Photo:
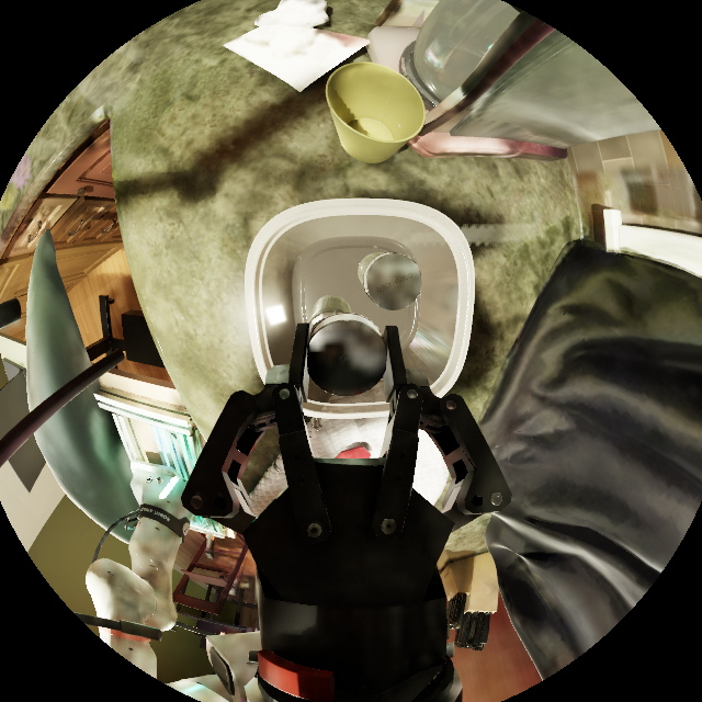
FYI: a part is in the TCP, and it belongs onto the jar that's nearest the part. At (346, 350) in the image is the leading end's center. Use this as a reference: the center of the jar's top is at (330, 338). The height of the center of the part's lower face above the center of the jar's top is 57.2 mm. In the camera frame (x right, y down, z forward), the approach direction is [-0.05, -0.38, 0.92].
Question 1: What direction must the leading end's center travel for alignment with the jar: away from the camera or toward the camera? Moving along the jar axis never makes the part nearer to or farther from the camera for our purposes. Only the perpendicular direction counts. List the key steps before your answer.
Leading end at (346, 350), jar at (330, 338)
Gap along the axis ≈ 57.2 mm
Pushed straight on, it lands at (343, 322)
Its miss has a component of 15.9 px toward the camera
Scale that way ≈ 1.23 px/mm
Offset = 15.9 / 1.23 = 12.9 mm
Answer: Away
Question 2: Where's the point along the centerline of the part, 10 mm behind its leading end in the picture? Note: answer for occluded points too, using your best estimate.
(346, 357)
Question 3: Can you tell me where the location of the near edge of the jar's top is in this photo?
(329, 315)
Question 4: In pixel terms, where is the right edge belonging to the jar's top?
(354, 338)
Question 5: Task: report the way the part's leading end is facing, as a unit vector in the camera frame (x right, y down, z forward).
[-0.04, -0.35, 0.93]
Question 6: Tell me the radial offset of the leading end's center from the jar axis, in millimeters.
16.6 mm
